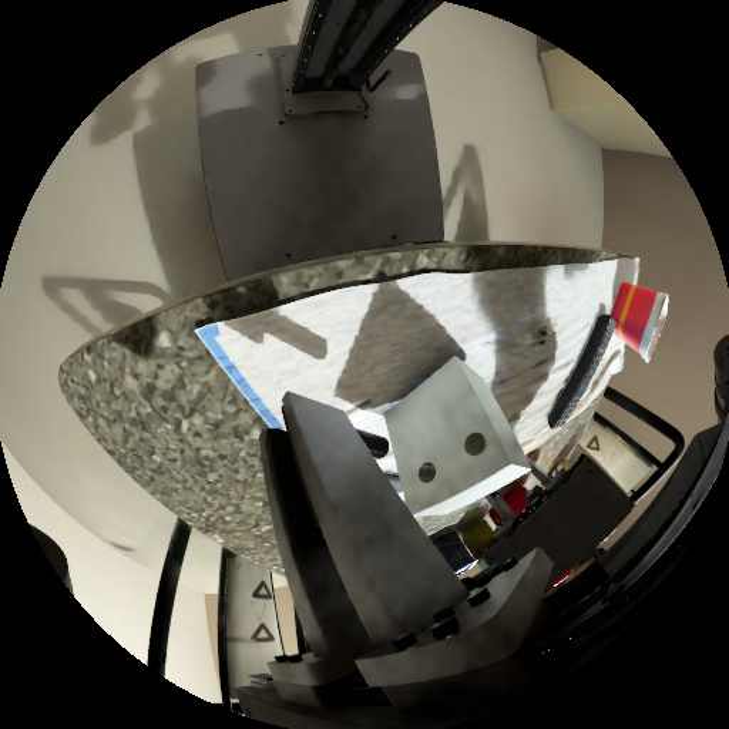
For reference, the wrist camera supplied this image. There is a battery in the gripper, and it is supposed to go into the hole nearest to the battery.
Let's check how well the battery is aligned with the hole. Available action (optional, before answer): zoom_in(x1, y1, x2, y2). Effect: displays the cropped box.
zoom_in(330, 380, 480, 530)
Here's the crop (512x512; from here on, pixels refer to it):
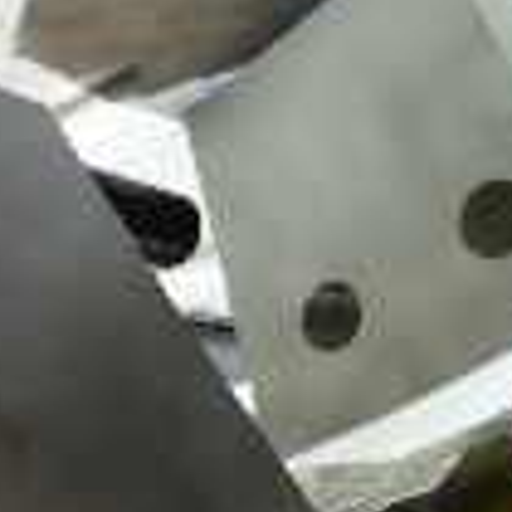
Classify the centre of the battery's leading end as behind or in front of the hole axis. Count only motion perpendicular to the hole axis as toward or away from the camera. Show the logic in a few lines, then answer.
Leading end at [178, 233], hole at [330, 317]
Gap along the axis ≈ 31.3 mm
Pushed straight in, it lands at [319, 267]
Its miss has a component of 22.3 px away from the viewer
Scale that way ≈ 5.04 px/mm
Offset = 22.3 / 5.04 = 4.4 mm
Final answer: Behind
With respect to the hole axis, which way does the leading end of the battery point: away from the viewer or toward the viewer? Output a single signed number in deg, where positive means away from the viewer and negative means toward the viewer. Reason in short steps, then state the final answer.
Leading end at [178, 233]
10 mm back along its center line: [122, 217]
If it were straight, that would be at [121, 218]
The difference has a component of 0.0 px toward the viewer
At about 4.95 px/mm, that's 0.0 / 4.95 = 0.0 mm
Its back end leans asin(0.0 / 10) = 0° that way
Final answer: 0
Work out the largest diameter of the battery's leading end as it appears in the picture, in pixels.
76 px
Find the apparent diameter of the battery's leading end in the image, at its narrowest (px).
52 px
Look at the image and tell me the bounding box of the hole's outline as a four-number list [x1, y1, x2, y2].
[301, 281, 361, 353]
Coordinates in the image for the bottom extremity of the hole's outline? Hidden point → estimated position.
[322, 352]
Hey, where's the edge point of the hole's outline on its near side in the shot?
[360, 323]
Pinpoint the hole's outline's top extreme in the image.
[338, 281]
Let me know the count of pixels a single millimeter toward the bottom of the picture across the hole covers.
6.4
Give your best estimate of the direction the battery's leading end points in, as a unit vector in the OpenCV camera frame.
[0.75, 0.40, 0.53]
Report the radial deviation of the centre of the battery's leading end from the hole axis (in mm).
8.7 mm
